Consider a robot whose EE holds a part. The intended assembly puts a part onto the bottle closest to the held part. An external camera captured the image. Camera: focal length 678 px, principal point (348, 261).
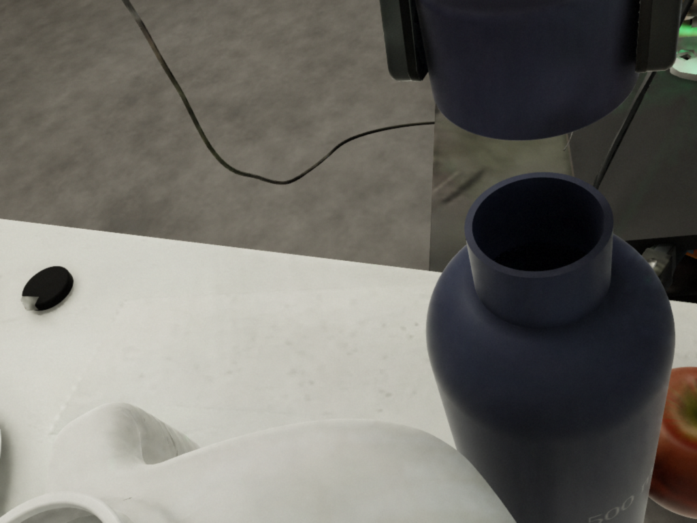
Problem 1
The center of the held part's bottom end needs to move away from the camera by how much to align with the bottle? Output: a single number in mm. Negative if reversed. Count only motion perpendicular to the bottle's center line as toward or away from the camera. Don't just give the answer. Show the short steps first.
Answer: Leading end at (531, 76), bottle at (536, 221)
Gap along the axis ≈ 40.9 mm
Pushed straight on, it lands at (540, 210)
Its miss has a component of 11.2 px farther from the camera
Scale that way ≈ 2.84 px/mm
Offset = 11.2 / 2.84 = 3.9 mm
Answer: -3.9
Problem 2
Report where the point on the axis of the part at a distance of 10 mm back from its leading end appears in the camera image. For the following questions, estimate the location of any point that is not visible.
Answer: (529, 35)
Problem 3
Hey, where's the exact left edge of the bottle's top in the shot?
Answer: (463, 227)
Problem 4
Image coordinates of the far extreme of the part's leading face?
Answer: (527, 22)
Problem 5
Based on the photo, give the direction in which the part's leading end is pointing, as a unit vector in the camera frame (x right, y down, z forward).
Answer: [0.25, 0.63, 0.73]
